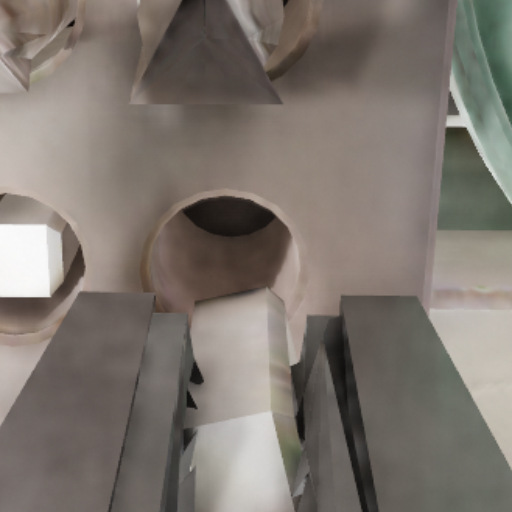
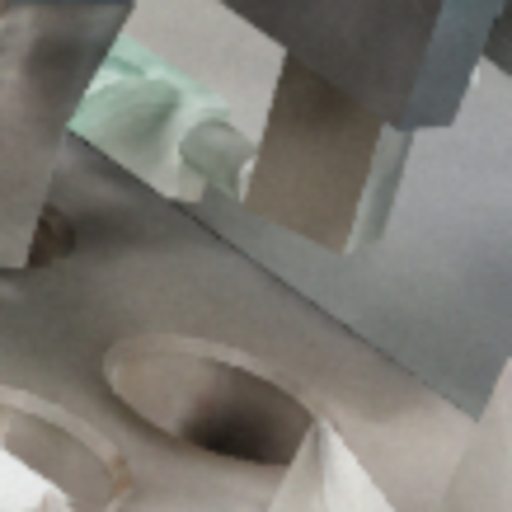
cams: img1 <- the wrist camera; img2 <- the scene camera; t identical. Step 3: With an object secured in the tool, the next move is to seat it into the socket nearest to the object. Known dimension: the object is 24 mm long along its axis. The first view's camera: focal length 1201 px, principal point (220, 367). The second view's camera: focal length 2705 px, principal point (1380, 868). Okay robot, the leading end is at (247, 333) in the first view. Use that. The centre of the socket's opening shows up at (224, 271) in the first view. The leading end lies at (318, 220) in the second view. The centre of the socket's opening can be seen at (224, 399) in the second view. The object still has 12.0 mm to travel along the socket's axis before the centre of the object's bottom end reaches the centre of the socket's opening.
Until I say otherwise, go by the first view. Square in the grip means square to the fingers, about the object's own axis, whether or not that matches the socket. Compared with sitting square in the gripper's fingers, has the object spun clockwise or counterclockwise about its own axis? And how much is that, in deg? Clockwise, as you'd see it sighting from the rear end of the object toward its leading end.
Counterclockwise, 14°
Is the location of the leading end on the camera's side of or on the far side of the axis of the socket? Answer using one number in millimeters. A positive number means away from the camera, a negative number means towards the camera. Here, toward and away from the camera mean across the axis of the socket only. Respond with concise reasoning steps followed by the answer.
The first view: leading end at (247, 333), socket at (224, 271)
The second view: leading end at (318, 220), socket at (224, 399)
Let g be the gap along the axis, d the offset away from the first view's camera, and s the offset to the right in the first view
s ≈ 1.8 mm
In the first view it looks 4.2 mm out along the axis: 0.32 g + 0.95 d - 0.03 s = 4.2
In the second view it looks 11.3 mm out along the axis: 0.89 g - 0.26 d + 0.37 s = 11.3
Solving: g = 12.1 mm, d = 0.4 mm
Answer: 0.4
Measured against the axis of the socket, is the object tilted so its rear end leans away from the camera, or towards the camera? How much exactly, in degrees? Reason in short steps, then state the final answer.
If it were straight, the object would be seen about 21° from end-on
It's seen about 18° from end-on
Its rear end leans 21 - 18 = 3° towards the camera, so its leading end points away from the camera
Answer: Towards, 3°
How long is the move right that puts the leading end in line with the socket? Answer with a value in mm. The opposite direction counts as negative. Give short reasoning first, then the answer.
Leading end at (247, 333), socket at (224, 271)
Gap along the axis ≈ 12.0 mm
Pushed straight in, it lands at (247, 276)
Its miss has a component of 23.6 px right
Scale that way ≈ 12.77 px/mm
Offset = 23.6 / 12.77 = 1.8 mm
Answer: -1.8
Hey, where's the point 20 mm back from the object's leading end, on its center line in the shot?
(245, 445)
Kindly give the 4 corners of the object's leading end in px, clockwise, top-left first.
(194, 301), (280, 282), (298, 364), (214, 381)
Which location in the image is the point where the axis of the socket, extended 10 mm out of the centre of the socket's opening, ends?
(221, 316)
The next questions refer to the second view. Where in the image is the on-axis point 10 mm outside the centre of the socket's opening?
(278, 250)
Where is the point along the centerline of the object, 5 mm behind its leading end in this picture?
(341, 139)
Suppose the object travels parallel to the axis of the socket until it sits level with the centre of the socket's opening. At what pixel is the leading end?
(252, 399)
